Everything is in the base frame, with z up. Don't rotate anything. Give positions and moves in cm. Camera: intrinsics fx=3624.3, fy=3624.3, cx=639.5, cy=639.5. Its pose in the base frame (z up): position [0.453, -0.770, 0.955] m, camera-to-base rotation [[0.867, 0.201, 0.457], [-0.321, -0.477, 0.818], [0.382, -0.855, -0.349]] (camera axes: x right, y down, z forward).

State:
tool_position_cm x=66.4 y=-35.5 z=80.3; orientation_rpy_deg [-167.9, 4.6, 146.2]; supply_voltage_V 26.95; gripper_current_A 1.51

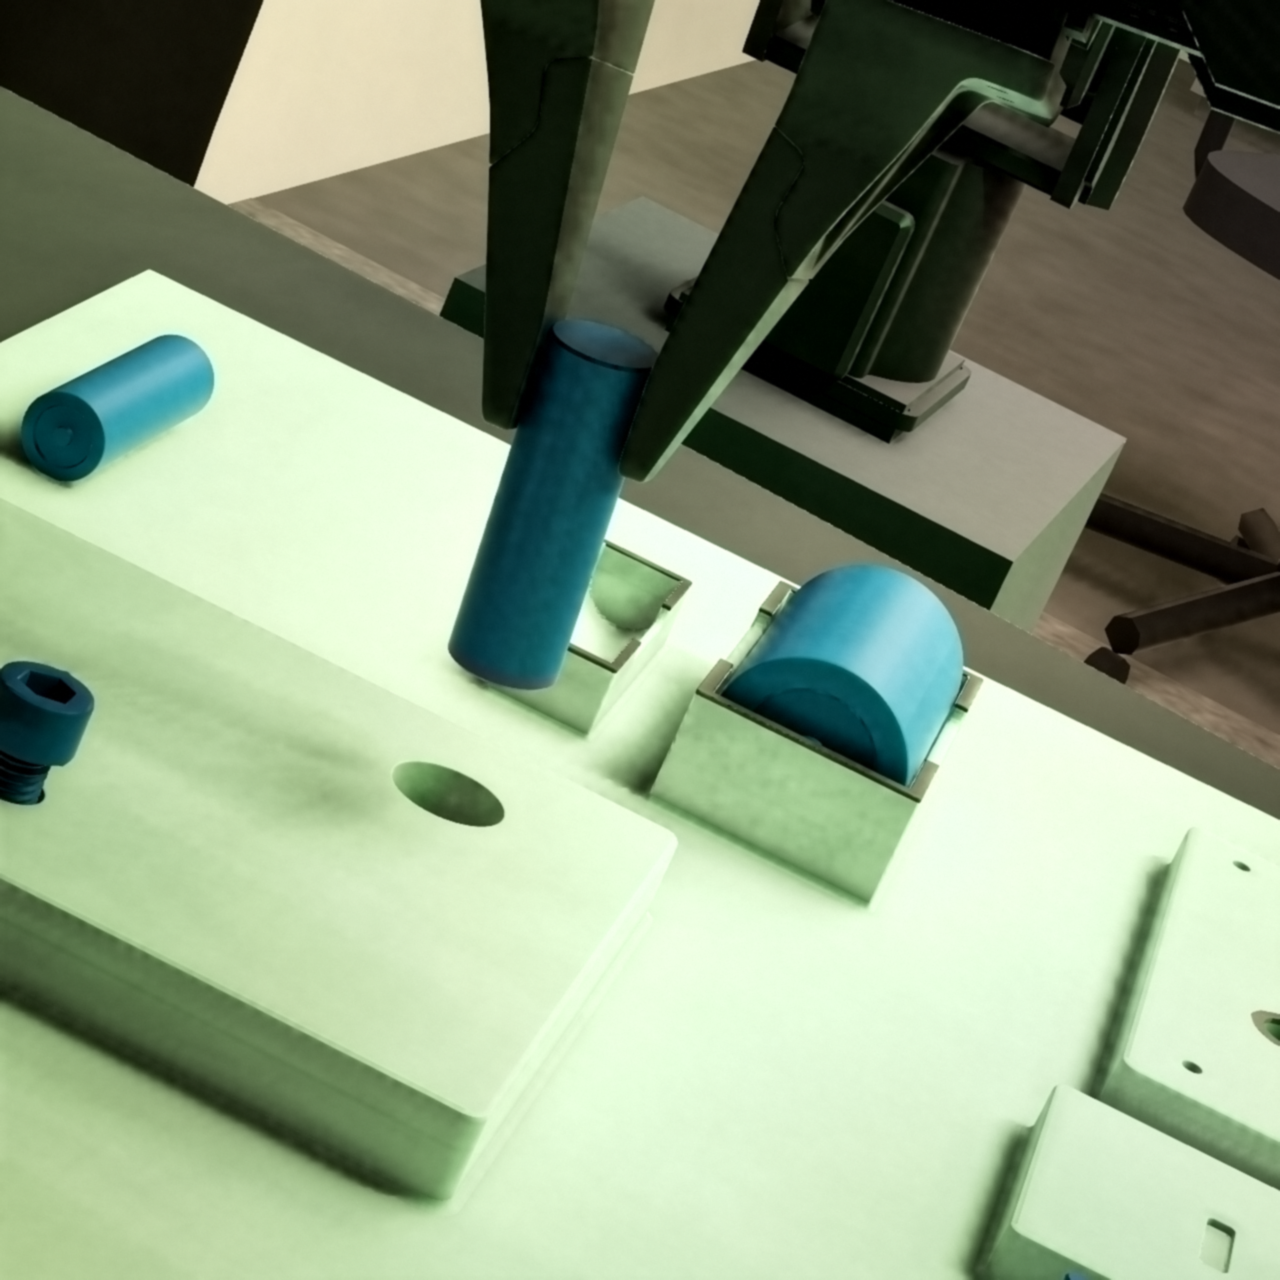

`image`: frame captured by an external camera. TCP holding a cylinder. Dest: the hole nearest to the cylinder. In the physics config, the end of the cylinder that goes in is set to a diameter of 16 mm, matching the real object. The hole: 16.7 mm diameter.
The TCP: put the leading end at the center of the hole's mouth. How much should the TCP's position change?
x=0.0 y=-0.2 z=-2.0
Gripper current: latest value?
1.51 A
